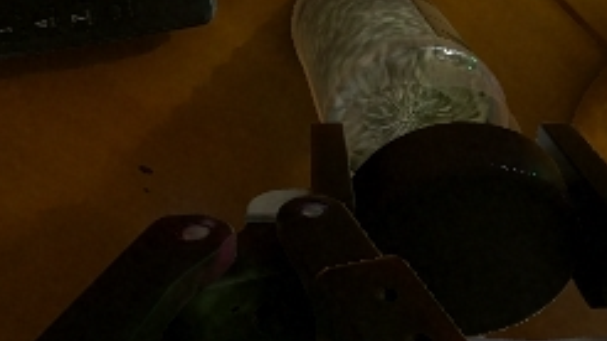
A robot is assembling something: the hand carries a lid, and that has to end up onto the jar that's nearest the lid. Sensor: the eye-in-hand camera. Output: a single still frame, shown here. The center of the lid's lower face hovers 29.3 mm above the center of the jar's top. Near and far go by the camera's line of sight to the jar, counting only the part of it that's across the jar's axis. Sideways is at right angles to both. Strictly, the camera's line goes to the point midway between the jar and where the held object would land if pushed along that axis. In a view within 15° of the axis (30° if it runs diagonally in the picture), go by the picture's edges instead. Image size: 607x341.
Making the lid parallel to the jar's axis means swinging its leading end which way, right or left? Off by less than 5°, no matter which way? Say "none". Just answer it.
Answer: left

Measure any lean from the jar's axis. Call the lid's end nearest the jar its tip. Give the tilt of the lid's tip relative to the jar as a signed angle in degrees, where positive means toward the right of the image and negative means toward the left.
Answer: +10°

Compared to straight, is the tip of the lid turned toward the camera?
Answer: Yes

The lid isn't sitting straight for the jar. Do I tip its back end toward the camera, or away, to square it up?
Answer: Toward
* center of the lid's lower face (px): [452, 211]
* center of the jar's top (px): [420, 135]
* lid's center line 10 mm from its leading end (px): [461, 248]
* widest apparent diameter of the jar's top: 187 px
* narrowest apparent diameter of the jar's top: 156 px
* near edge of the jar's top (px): [381, 61]
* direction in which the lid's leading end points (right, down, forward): [-0.03, -0.50, 0.87]
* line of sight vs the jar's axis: 34°
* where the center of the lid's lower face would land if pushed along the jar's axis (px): [414, 137]
